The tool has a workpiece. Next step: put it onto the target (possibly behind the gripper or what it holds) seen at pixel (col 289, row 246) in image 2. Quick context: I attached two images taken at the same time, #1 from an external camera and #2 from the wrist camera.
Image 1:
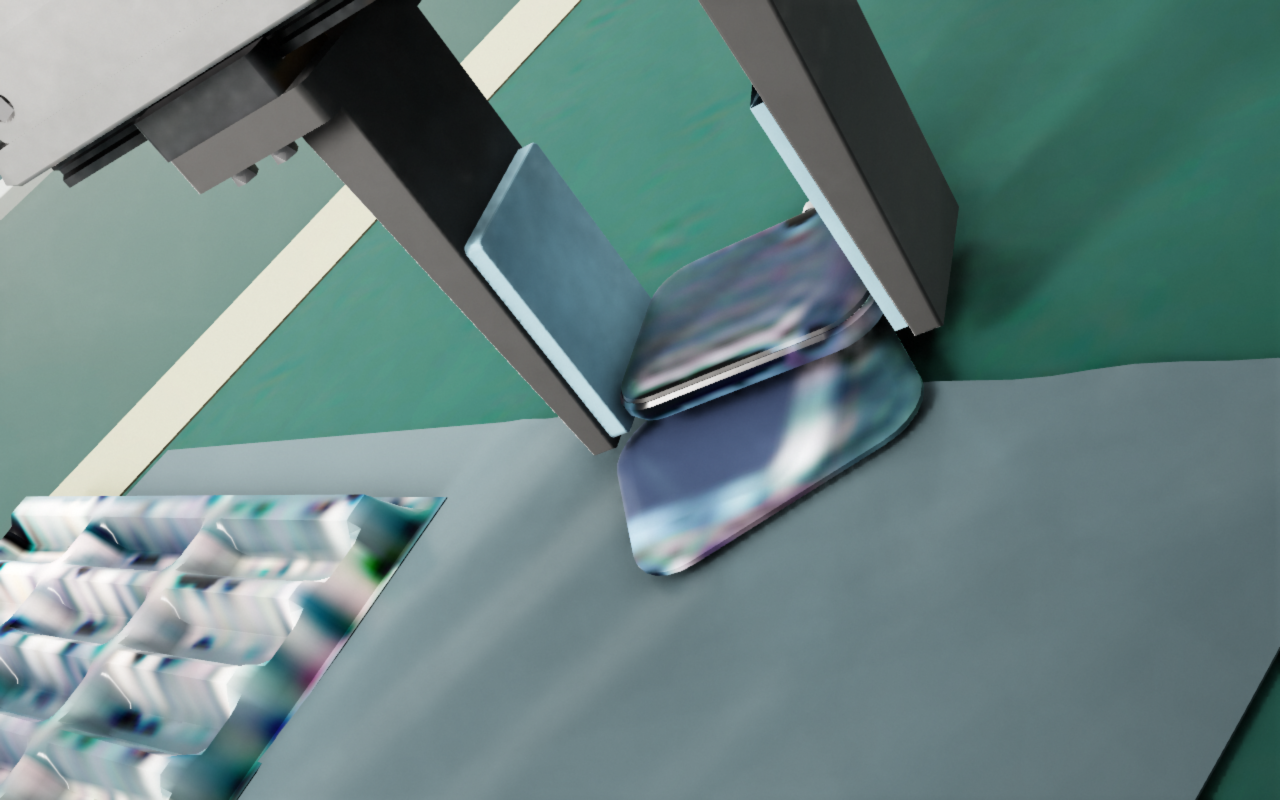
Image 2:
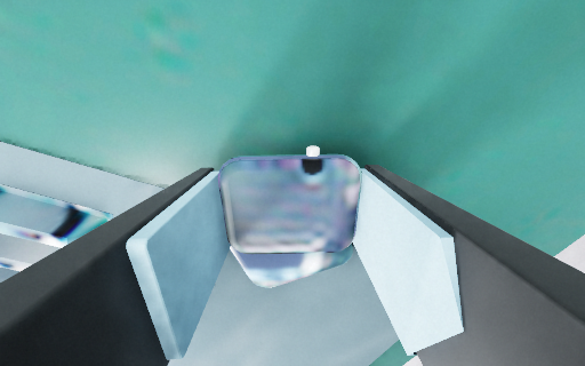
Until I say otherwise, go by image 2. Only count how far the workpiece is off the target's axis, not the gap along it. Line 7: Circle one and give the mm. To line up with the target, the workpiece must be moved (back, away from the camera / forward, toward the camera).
Back, away from the camera, 22.2 mm

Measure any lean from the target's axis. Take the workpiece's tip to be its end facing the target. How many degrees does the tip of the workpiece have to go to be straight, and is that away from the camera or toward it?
2°, toward the camera

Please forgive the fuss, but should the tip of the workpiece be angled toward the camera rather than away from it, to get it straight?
Yes
